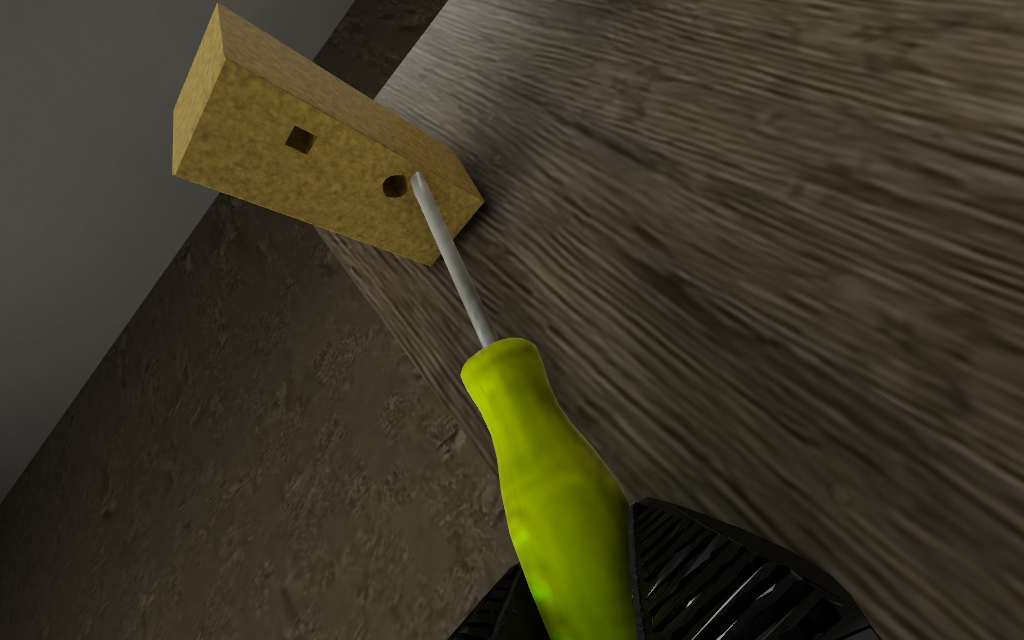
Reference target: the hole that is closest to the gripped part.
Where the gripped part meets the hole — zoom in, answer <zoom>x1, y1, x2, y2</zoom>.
<zoom>350, 100, 470, 220</zoom>
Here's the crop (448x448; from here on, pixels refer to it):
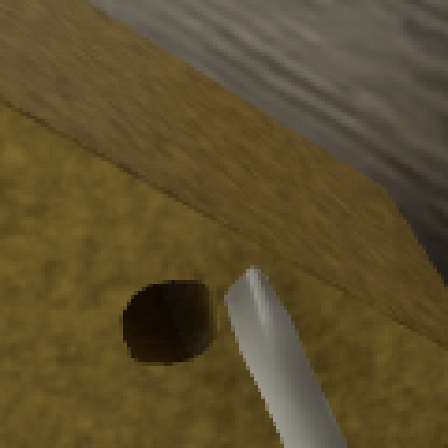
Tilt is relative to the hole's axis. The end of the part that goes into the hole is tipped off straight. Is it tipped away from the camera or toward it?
toward
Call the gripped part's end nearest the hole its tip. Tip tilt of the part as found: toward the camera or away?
As found, the tip is tilted 6° toward the camera.
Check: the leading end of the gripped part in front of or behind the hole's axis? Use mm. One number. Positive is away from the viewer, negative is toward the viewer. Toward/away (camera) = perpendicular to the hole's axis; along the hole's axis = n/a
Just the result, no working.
-4
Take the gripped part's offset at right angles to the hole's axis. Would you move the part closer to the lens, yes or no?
No
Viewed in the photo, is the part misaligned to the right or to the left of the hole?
Right
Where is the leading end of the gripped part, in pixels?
[241, 282]
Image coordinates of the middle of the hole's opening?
[171, 323]
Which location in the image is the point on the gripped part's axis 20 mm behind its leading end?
[309, 431]
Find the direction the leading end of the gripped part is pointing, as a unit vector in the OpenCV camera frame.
[-0.40, -0.80, 0.45]
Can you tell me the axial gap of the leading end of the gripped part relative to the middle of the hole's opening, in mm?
4 mm
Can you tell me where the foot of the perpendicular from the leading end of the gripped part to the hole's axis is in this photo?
[181, 347]
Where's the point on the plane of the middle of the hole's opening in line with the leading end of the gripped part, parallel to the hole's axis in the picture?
[229, 258]
